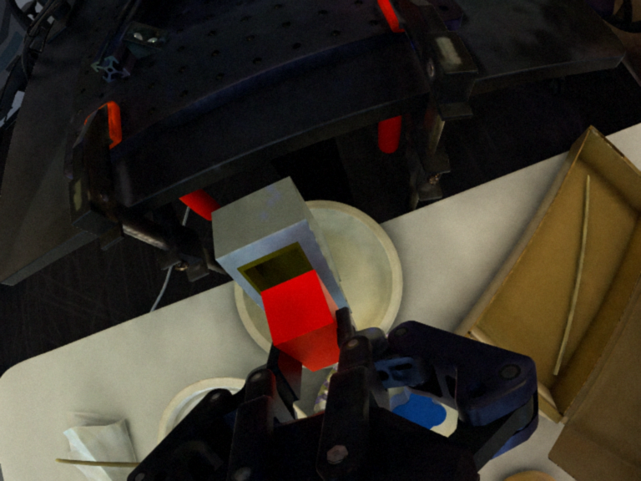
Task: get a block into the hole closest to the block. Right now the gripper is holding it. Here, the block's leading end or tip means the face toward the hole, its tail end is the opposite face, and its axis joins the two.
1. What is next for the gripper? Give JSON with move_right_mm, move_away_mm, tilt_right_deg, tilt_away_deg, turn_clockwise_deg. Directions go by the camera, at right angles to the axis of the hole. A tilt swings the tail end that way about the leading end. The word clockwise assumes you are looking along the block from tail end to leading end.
{"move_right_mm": -5.8, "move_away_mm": 2.2, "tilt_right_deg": 0, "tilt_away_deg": -4, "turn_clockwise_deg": 1}
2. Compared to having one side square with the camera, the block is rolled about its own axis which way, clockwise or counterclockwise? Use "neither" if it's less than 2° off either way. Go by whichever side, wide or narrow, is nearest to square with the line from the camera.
counterclockwise
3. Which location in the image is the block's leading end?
[305, 304]
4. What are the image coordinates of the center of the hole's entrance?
[290, 288]
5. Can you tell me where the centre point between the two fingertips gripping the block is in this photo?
[316, 333]
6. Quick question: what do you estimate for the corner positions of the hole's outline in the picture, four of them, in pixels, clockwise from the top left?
[243, 271], [296, 247], [328, 301], [285, 318]
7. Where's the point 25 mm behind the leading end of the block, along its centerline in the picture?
[319, 344]
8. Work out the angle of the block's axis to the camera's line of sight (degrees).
62.2°
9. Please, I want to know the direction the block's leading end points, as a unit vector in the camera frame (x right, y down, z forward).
[-0.30, -0.74, 0.61]
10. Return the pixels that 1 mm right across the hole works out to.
1.7
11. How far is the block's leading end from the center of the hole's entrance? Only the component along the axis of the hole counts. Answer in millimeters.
14.9 mm
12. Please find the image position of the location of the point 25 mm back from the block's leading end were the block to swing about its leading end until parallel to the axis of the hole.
[318, 343]
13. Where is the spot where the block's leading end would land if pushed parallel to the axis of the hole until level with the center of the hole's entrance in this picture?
[299, 283]
